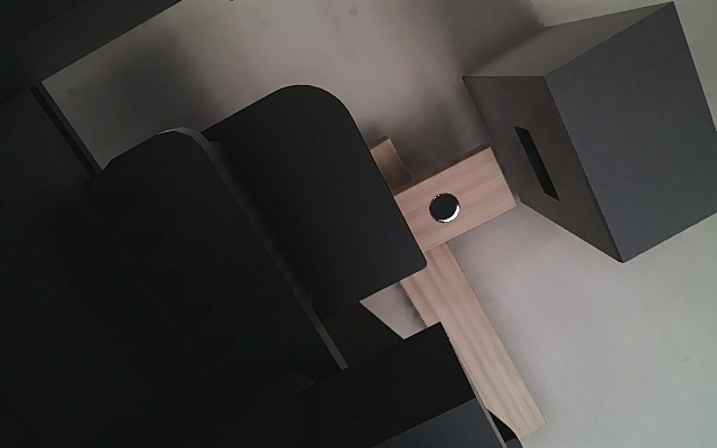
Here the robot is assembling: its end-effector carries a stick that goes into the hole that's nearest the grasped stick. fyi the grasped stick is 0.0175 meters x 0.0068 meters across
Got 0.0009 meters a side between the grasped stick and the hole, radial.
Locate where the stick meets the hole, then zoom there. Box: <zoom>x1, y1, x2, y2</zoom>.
<zoom>400, 70, 610, 280</zoom>
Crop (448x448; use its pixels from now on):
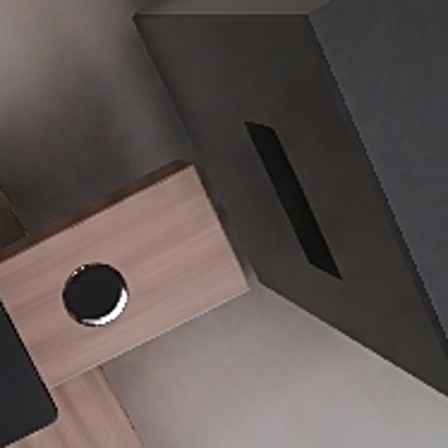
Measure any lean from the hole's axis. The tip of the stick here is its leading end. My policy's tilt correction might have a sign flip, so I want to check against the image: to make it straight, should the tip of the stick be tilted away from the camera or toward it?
The tip should be tilted away from the camera.
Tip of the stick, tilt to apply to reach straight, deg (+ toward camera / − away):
-2°
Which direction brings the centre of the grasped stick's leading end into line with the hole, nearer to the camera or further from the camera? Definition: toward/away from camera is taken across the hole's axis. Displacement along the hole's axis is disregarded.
nearer
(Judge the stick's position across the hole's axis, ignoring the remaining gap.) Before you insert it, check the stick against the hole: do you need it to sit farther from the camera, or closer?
Closer
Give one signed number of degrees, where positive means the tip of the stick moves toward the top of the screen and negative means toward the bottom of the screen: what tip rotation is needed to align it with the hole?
3
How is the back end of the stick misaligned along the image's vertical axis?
Tilted up
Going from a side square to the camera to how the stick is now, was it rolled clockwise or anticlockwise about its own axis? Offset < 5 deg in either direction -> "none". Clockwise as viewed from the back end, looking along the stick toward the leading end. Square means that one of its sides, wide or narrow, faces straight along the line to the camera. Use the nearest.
clockwise
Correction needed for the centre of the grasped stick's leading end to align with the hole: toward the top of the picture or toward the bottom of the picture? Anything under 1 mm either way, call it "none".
down
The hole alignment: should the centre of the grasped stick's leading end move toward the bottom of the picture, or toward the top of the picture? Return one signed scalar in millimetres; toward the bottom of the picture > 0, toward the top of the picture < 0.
2.1
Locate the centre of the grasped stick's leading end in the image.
(215, 222)
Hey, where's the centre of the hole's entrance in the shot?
(293, 200)
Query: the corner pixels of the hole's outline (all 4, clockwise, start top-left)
(242, 120), (274, 128), (344, 281), (309, 264)
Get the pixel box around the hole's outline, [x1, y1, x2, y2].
[242, 120, 344, 281]
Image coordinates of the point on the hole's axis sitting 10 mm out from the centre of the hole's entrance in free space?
(212, 245)
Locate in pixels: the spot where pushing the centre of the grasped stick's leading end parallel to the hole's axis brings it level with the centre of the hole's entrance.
(256, 199)
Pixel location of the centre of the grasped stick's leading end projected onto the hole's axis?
(247, 225)
